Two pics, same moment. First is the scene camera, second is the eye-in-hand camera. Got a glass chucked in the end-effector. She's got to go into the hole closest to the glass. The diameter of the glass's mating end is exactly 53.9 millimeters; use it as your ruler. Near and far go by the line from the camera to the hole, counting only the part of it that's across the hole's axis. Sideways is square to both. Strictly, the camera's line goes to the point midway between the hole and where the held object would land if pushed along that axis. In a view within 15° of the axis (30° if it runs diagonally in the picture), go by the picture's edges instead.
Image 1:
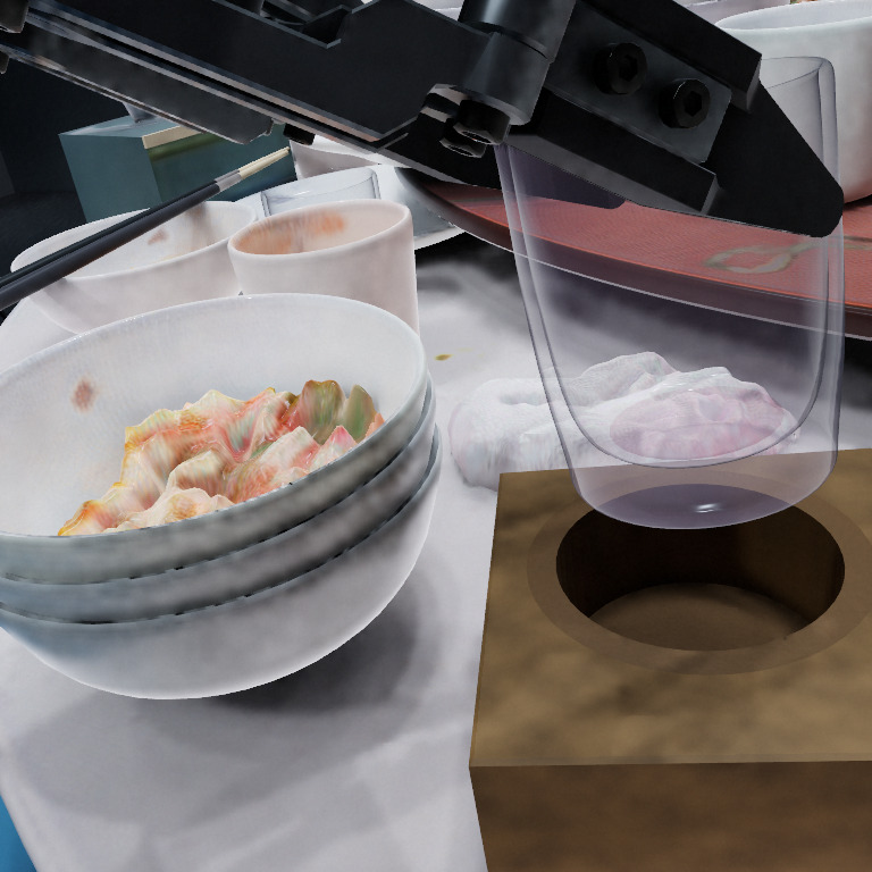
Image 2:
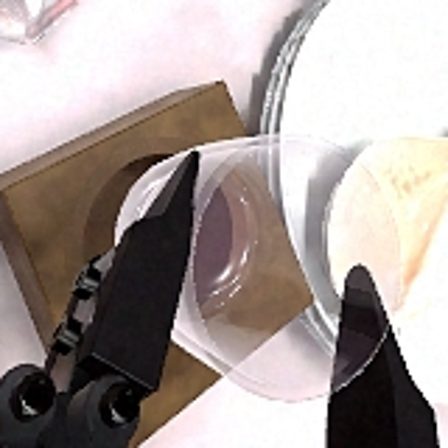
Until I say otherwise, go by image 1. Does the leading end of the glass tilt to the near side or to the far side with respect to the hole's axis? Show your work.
If it were straight, the glass would be seen about 59° from end-on
It's seen about 62° from end-on
Its rear end leans 62 - 59 = 3° to the far side, so its leading end points to the near side
So: Near side

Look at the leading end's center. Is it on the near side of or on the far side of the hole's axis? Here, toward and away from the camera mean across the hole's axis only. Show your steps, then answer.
Image 1: leading end at (699, 465), hole at (694, 557)
Image 2: leading end at (190, 234), hole at (162, 237)
Let g be the gap along the axis, d the offset away from image 1's camera, and s the offset to the right in image 1
s ≈ 1.4 mm
In image 1 it looks 17.5 mm out along the axis: 0.81 g + 0.59 d = 17.5
In image 2 it looks 8.3 mm out along the axis: 0.42 g - 0.52 d + 0.74 s = 8.3
Solving: g = 20.0 mm, d = 2.2 mm
So: Far side

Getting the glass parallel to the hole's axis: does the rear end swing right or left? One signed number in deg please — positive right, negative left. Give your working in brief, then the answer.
Leading end at (699, 465)
30 mm back along its center line: (681, 318)
If it were straight, that would be at (696, 320)
The difference has a component of 15.2 px left
At about 5.79 px/mm, that's 15.2 / 5.79 = 2.6 mm
Its rear end leans asin(2.6 / 30) = 5° that way, so its leading end points right
So: 5
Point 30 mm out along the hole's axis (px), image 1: (691, 425)
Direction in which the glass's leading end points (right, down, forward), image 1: [0.22, 0.89, 0.39]
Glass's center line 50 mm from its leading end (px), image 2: (262, 251)
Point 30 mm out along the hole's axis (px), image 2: (203, 247)
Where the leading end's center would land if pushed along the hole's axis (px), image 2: (164, 228)
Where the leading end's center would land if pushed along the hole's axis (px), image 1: (701, 550)
